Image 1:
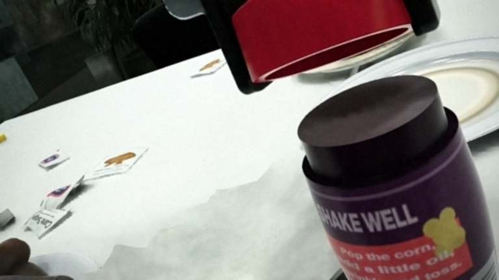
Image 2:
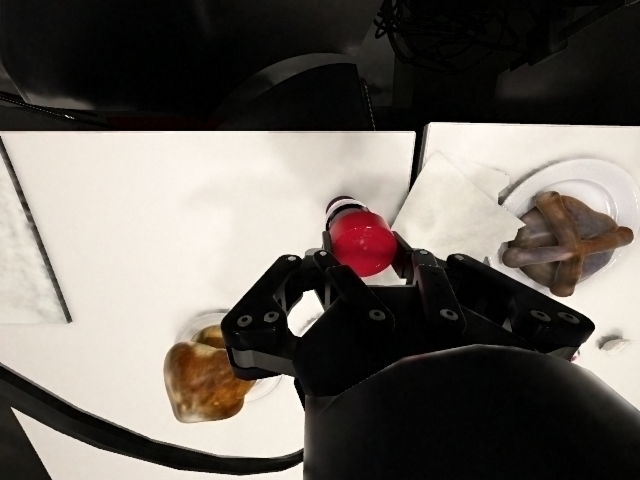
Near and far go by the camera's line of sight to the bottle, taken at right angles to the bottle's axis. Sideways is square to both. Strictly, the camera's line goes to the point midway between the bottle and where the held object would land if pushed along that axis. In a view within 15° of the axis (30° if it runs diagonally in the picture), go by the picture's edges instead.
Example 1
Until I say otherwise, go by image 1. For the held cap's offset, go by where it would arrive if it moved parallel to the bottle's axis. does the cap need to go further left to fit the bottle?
no
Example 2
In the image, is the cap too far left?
Yes
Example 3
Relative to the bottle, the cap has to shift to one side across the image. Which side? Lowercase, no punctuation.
right
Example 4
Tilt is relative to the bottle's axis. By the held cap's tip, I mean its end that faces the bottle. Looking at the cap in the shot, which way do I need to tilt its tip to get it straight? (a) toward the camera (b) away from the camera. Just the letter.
b
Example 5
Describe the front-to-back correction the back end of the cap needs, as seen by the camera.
Leaning toward the camera
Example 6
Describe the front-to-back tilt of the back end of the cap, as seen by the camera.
Leaning away from the camera
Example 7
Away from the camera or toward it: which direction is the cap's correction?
Toward the camera.
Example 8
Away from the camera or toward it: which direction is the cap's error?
Away from the camera.
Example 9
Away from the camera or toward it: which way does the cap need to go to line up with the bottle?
toward
